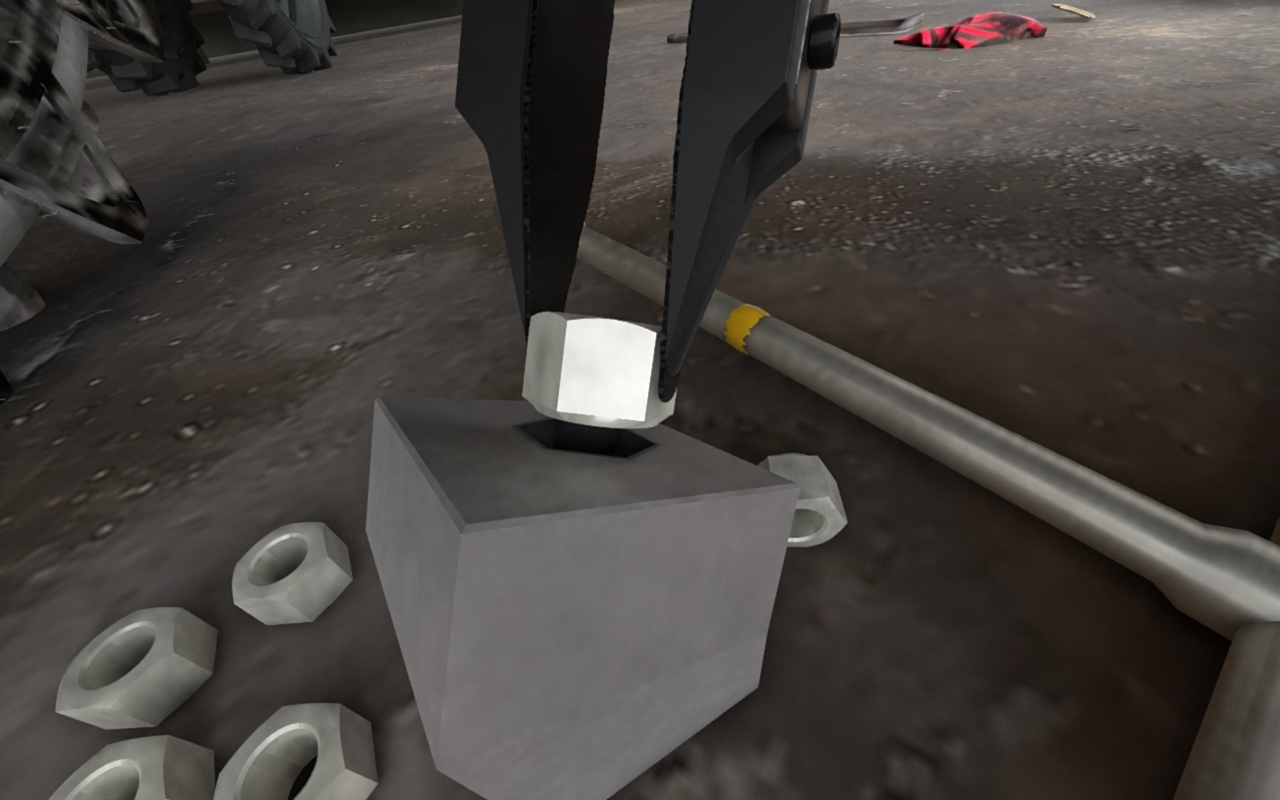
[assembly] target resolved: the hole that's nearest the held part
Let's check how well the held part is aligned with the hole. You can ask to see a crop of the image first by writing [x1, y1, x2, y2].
[360, 320, 670, 630]
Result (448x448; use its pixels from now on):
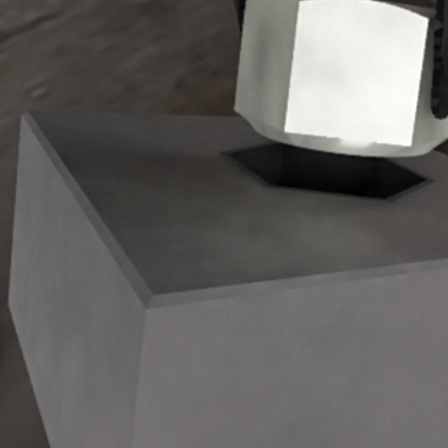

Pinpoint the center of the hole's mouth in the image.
(329, 167)

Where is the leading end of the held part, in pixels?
(343, 137)

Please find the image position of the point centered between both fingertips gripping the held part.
(345, 97)

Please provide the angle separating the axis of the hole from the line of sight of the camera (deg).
75°

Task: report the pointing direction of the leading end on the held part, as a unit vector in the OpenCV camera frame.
[-0.13, 0.98, 0.12]

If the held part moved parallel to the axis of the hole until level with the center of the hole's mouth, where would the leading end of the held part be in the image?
(336, 188)

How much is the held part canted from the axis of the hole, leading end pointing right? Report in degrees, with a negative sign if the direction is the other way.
1

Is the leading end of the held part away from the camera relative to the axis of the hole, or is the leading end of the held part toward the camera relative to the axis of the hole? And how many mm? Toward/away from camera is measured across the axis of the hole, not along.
Toward, 8 mm

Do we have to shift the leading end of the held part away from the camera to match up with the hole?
Yes

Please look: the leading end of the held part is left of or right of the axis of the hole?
Right

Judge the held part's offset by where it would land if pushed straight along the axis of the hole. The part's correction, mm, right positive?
-1 mm

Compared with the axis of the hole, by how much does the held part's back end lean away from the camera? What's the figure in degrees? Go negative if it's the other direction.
3

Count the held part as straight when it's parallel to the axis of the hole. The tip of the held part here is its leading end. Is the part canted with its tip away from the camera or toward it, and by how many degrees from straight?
Tip toward the camera, 3°

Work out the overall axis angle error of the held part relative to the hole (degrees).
3°
